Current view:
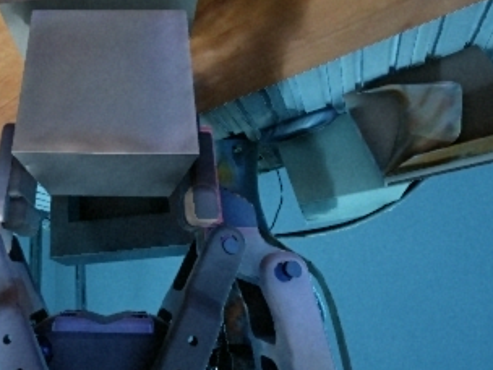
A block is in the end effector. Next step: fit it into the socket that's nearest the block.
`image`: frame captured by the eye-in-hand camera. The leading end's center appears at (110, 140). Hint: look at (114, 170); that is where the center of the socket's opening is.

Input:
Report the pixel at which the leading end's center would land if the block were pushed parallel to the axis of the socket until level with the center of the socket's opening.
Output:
(117, 169)
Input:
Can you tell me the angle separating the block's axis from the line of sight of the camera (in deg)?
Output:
23
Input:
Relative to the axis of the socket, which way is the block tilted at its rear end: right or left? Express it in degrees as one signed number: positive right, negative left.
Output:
4
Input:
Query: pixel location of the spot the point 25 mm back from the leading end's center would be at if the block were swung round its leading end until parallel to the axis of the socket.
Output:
(103, 114)
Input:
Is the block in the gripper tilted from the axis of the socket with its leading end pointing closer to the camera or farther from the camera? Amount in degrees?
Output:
6 deg farther
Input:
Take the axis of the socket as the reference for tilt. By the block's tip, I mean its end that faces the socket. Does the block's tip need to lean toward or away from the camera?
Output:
It needs to lean toward the camera.
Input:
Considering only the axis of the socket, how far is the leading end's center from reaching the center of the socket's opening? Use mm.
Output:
Unclear from this far: about 27 to 48 mm. A closer look would settle it.
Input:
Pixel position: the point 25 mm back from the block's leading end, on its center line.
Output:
(109, 118)
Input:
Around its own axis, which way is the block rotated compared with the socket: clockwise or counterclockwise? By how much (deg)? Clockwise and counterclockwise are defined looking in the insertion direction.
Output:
6 deg clockwise
